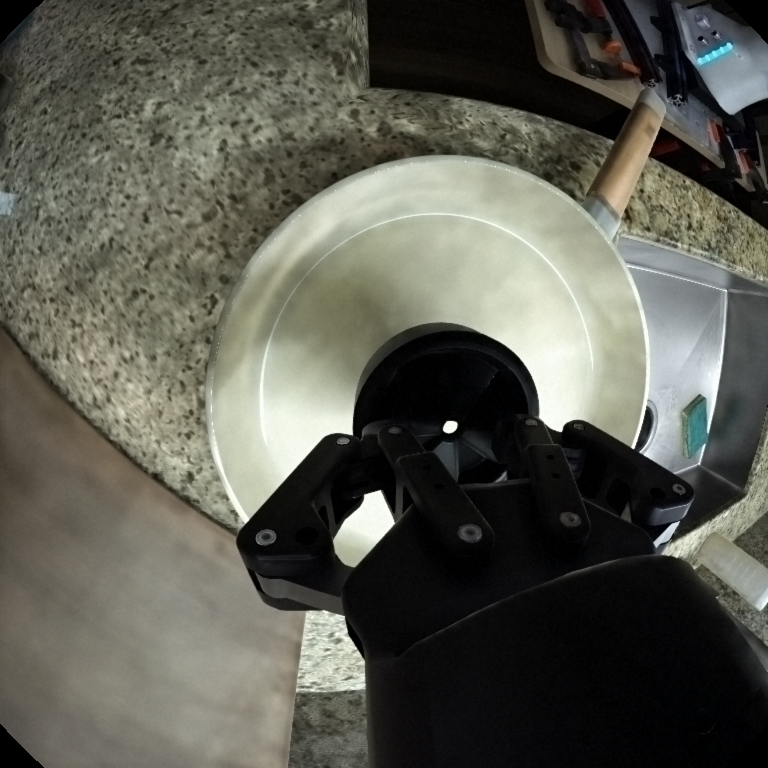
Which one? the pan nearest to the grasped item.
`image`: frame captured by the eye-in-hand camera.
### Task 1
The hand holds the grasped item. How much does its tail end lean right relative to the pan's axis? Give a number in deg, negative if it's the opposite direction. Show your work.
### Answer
Leading end at (438, 406)
30 mm back along its center line: (451, 429)
If it were straight, that would be at (459, 426)
The difference has a component of 7.0 px left
At about 2.19 px/mm, that's 7.0 / 2.19 = 3.2 mm
Its tail end leans asin(3.2 / 30) = 6° that way, so its leading end points right
So: -6
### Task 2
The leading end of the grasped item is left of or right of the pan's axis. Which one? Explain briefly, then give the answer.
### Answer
Leading end at (438, 406), pan at (476, 423)
Gap along the axis ≈ 4.8 mm
Pushed straight in, it lands at (435, 403)
Its miss has a component of 42.2 px left
Scale that way ≈ 1.75 px/mm
Offset = 42.2 / 1.75 = 24.1 mm
So: left
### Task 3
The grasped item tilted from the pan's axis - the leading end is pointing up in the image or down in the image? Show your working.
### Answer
Leading end at (438, 406)
30 mm back along its center line: (451, 429)
If it were straight, that would be at (459, 426)
The difference has a component of 2.5 px down in the image
At about 2.18 px/mm, that's 2.5 / 2.18 = 1.1 mm
Its tail end leans asin(1.1 / 30) = 2° that way, so its leading end points up in the image
So: up
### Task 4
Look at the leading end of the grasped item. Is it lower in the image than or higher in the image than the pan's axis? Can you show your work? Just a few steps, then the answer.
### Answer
Leading end at (438, 406), pan at (476, 423)
Gap along the axis ≈ 4.8 mm
Pushed straight in, it lands at (435, 403)
Its miss has a component of 22.8 px up in the image
Scale that way ≈ 1.78 px/mm
Offset = 22.8 / 1.78 = 12.8 mm
So: higher
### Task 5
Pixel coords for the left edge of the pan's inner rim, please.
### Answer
(214, 435)
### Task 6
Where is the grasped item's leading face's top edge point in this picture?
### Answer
(442, 322)
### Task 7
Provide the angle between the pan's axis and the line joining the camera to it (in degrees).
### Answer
31°
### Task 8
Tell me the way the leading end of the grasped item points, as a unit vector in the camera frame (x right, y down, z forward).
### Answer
[-0.05, -0.28, 0.96]
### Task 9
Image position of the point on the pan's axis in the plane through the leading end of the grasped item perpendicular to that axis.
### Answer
(479, 426)
